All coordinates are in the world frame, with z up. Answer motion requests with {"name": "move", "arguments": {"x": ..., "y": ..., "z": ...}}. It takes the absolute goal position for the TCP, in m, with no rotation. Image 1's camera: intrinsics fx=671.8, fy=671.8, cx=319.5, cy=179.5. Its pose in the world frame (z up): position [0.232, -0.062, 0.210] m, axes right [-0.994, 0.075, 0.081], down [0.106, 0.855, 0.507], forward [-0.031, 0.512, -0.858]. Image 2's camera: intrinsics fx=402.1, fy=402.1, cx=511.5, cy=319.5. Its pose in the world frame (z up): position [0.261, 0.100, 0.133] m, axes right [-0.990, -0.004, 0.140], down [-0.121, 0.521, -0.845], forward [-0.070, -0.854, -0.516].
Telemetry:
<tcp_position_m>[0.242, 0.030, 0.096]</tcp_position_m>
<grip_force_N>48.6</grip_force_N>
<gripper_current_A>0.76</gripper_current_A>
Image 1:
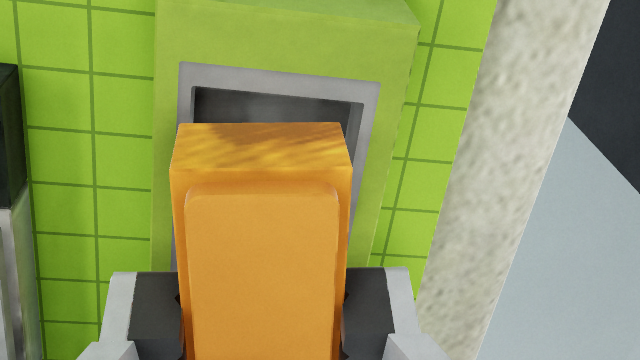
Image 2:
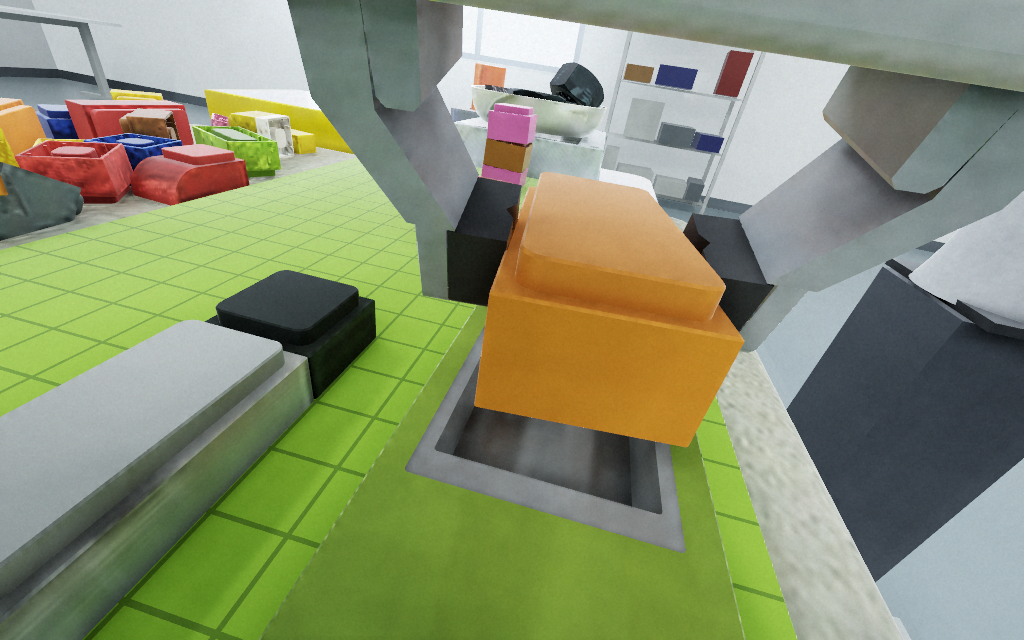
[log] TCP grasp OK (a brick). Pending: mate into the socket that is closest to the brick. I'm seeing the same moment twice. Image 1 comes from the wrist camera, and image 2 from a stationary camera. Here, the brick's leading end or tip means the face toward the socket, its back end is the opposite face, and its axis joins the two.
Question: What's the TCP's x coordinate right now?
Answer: 0.242 m
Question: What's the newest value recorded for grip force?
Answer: 48.6 N
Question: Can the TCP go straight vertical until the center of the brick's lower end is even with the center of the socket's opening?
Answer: {"name": "move", "arguments": {"x": 0.242, "y": 0.030, "z": 0.086}}
